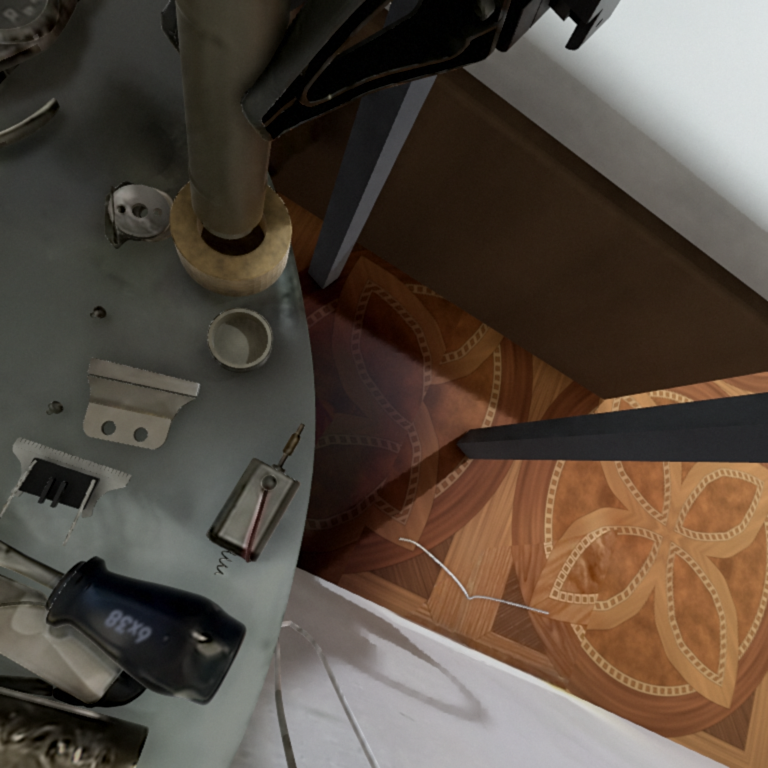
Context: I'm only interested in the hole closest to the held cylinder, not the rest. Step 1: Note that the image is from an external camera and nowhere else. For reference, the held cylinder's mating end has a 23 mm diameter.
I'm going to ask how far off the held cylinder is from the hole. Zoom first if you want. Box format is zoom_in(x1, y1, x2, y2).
zoom_in(70, 0, 450, 380)
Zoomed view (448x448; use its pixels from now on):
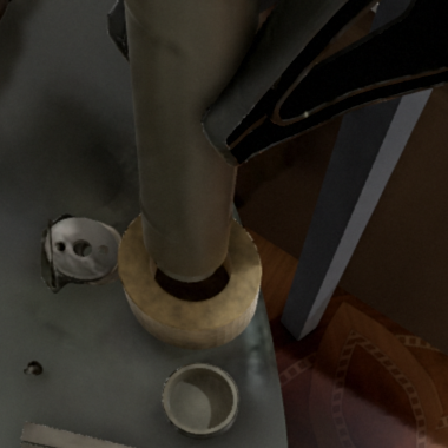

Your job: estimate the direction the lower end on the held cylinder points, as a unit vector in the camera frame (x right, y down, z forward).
[-0.31, 0.28, 0.91]

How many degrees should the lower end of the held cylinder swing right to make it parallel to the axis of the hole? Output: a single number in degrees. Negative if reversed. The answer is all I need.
4

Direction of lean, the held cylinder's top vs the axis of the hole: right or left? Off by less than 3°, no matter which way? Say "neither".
right

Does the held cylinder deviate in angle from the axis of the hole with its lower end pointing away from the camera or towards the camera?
towards

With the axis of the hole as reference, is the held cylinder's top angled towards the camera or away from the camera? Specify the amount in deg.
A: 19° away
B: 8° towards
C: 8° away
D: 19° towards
C

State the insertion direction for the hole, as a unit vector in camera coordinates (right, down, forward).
[-0.26, 0.15, 0.95]

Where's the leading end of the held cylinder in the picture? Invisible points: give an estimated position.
(186, 254)

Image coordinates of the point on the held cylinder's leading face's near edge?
(189, 283)

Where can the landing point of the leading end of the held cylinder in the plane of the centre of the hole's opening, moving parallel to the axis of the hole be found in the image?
(186, 258)

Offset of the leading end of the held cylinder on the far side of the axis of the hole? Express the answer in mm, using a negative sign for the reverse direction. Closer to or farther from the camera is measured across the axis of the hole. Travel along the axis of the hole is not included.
1.8

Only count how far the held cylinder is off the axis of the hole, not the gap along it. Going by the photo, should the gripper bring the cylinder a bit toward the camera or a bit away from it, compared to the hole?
A bit toward the camera, 1.8 mm.

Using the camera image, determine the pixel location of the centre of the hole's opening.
(191, 264)

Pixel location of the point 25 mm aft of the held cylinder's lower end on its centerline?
(187, 196)
